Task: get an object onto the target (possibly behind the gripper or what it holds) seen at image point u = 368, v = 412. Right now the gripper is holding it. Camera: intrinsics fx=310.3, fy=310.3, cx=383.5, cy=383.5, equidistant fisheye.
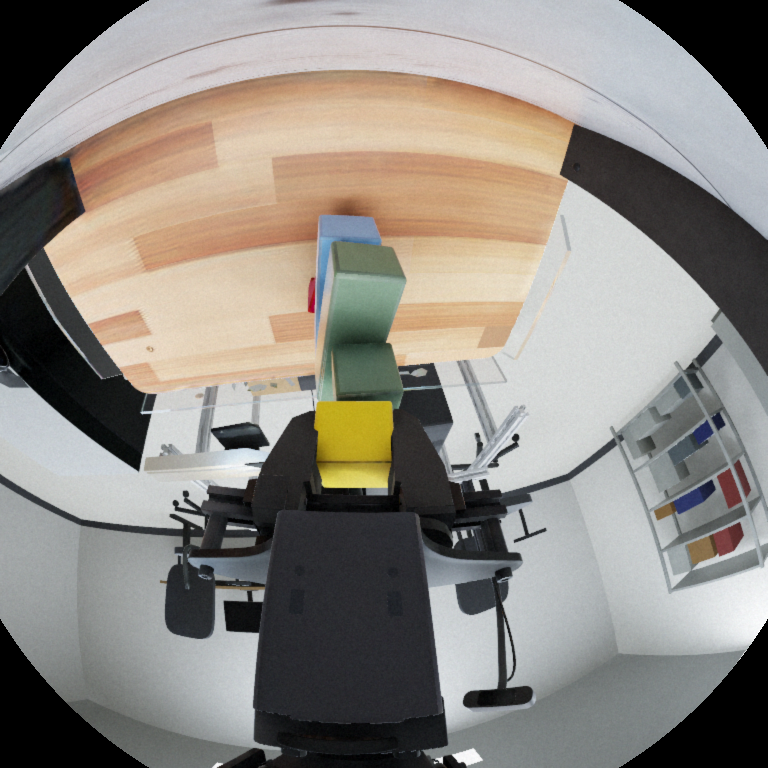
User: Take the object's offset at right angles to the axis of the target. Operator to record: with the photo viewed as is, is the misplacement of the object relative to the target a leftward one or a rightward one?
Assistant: Leftward

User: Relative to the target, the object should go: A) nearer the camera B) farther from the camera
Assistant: B

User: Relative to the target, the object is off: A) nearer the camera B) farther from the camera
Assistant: A

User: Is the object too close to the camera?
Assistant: Yes.

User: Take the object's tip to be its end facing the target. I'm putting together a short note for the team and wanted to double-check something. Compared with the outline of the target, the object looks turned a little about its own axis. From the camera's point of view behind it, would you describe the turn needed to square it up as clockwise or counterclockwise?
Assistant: Clockwise

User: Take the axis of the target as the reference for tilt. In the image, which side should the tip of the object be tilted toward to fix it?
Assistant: Left
